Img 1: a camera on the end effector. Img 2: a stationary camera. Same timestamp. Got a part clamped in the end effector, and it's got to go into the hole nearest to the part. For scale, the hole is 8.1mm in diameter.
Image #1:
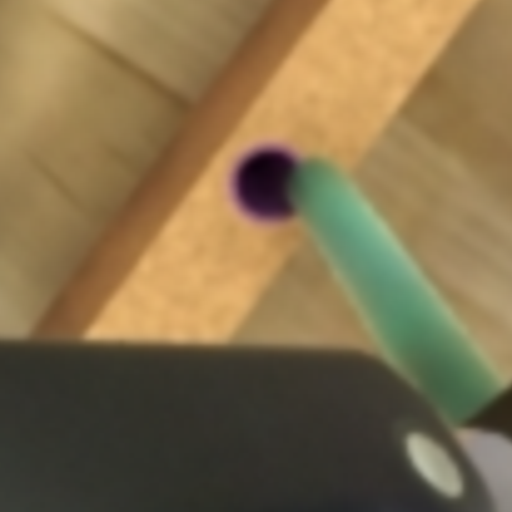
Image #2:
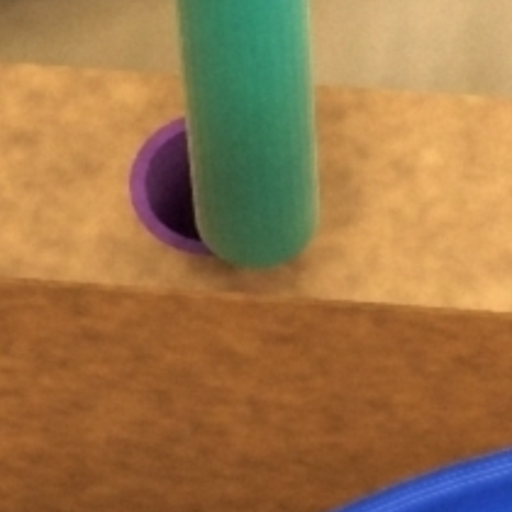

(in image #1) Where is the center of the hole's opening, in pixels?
x=269, y=183

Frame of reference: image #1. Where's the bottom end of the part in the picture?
x=315, y=184

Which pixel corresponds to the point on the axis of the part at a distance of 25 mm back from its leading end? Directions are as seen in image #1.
x=342, y=224

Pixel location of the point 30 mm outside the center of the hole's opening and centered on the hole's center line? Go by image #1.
x=296, y=230

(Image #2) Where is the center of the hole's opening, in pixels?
x=211, y=183

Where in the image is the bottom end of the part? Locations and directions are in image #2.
x=258, y=226

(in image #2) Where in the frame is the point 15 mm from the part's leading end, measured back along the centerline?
x=249, y=103

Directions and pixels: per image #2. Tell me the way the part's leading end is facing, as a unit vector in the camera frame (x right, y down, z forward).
[-0.04, 0.41, 0.91]

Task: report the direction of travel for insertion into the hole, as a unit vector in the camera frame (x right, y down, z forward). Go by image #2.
[-0.04, 0.42, 0.91]

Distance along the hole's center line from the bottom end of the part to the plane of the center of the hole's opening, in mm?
2.7 mm

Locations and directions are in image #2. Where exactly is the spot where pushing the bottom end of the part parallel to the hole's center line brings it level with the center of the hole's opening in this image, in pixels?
x=259, y=247

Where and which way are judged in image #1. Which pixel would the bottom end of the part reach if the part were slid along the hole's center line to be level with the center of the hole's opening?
x=312, y=180

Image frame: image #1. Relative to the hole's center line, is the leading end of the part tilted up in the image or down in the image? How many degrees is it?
Up, 0.3 degrees

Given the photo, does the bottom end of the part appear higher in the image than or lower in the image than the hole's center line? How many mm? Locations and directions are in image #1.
Higher, 0.2 mm

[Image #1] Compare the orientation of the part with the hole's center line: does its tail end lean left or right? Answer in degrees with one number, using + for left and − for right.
-0.4

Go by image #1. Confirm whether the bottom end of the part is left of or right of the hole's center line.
Right

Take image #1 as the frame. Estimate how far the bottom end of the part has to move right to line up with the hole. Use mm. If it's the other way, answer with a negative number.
-5.3

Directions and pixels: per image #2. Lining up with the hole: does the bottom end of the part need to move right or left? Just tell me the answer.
Left

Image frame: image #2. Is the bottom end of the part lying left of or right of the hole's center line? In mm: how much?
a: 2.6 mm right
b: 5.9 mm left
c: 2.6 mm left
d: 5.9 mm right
a

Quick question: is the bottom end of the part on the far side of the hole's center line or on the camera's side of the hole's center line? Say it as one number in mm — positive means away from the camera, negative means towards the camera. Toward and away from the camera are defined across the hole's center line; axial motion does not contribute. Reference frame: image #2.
-4.6

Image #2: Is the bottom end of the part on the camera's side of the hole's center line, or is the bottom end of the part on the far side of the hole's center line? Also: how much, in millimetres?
Camera's side, 4.6 mm
